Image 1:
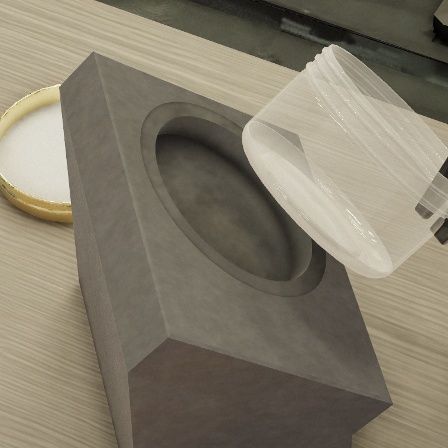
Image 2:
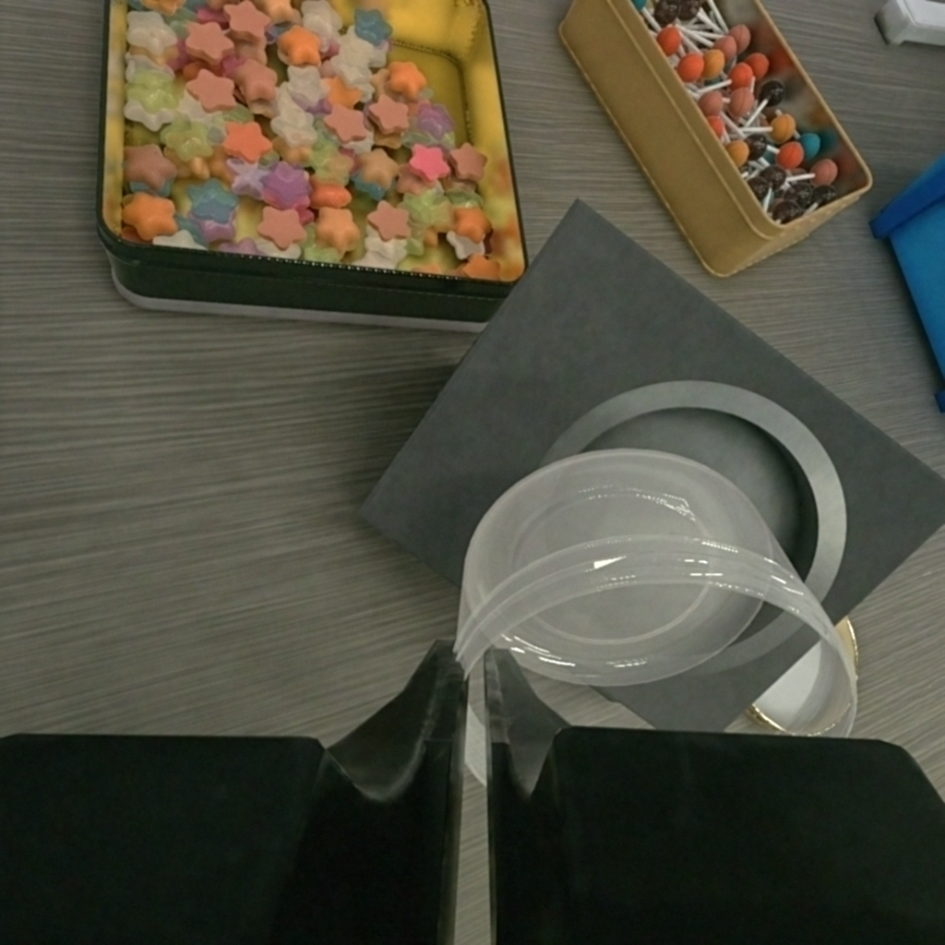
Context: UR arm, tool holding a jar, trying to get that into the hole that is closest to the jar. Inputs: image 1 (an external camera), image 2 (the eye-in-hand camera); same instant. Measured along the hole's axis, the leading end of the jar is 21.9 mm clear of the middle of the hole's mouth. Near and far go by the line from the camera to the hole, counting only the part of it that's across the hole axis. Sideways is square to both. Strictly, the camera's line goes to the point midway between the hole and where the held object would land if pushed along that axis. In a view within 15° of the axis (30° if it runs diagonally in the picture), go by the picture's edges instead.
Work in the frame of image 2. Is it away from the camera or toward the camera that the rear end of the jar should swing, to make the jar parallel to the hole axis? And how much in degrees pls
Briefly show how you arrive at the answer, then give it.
If it were straight, the jar would be seen about 24° from end-on
It's seen about 41° from end-on
Its rear end leans 41 - 24 = 17° away from the camera, so its leading end points toward the camera
=> toward, 17°
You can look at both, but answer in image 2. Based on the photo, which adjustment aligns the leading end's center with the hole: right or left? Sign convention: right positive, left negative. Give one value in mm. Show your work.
Leading end at [610, 566], hole at [677, 538]
Gap along the axis ≈ 21.9 mm
Pushed straight in, it lands at [603, 538]
Its miss has a component of 68.3 px left
Scale that way ≈ 3.25 px/mm
Offset = 68.3 / 3.25 = 21.0 mm
=> +21.0
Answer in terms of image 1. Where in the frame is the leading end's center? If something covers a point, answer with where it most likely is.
[307, 207]
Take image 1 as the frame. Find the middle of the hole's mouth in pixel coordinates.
[235, 196]
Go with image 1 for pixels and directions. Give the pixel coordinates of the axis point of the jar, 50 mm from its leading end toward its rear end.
[399, 122]
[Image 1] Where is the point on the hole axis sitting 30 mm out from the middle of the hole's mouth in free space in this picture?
[283, 152]
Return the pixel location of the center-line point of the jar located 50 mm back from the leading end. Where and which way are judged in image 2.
[643, 721]
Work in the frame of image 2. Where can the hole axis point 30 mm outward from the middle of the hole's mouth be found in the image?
[701, 579]
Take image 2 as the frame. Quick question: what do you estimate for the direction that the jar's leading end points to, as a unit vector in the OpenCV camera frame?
[0.06, -0.51, 0.86]
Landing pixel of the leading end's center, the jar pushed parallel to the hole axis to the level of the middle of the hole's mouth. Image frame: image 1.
[271, 239]
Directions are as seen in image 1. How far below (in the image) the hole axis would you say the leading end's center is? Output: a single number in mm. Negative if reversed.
+22.6
